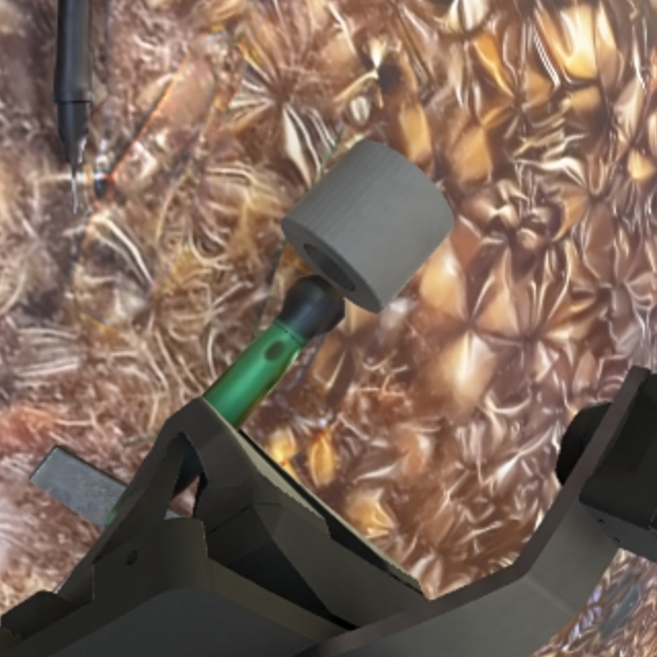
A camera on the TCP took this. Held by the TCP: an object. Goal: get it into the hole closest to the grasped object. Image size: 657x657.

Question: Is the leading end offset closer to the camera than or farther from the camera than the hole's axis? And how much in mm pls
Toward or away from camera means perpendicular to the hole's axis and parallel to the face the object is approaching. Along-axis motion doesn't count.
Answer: Hard to tell from this view: somewhere between 8.0 mm closer and 5.0 mm farther. I'd look again from closer, or from another side.
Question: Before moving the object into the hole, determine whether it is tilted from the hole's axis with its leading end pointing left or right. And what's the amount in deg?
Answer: left, 2°
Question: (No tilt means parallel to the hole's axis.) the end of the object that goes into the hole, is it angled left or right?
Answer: left
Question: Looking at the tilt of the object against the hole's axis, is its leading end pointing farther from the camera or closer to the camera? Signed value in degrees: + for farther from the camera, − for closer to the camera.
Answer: 1
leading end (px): (328, 288)
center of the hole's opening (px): (329, 267)
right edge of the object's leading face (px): (348, 305)
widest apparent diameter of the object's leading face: 51 px
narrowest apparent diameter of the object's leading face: 11 px
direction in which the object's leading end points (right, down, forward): [0.64, -0.71, 0.28]
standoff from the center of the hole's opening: 5.6 mm
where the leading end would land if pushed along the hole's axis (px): (340, 275)
